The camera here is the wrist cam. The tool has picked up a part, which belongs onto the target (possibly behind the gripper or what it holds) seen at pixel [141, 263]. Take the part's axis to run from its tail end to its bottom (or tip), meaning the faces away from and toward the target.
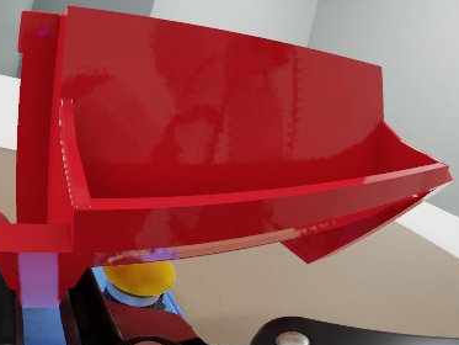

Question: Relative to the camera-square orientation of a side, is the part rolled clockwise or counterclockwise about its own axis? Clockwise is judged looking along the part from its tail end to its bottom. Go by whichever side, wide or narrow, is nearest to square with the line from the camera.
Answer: counterclockwise

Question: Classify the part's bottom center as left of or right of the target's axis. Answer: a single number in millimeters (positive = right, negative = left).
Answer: -10.3

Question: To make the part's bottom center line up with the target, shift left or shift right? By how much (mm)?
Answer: right, 10.3 mm

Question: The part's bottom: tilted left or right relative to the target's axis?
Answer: right

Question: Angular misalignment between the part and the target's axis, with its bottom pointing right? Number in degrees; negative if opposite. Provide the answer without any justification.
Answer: +8.1
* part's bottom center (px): [139, 197]
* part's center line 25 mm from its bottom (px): [145, 148]
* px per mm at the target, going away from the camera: 1.1
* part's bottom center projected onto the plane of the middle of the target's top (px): [121, 258]
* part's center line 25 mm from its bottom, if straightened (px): [152, 149]
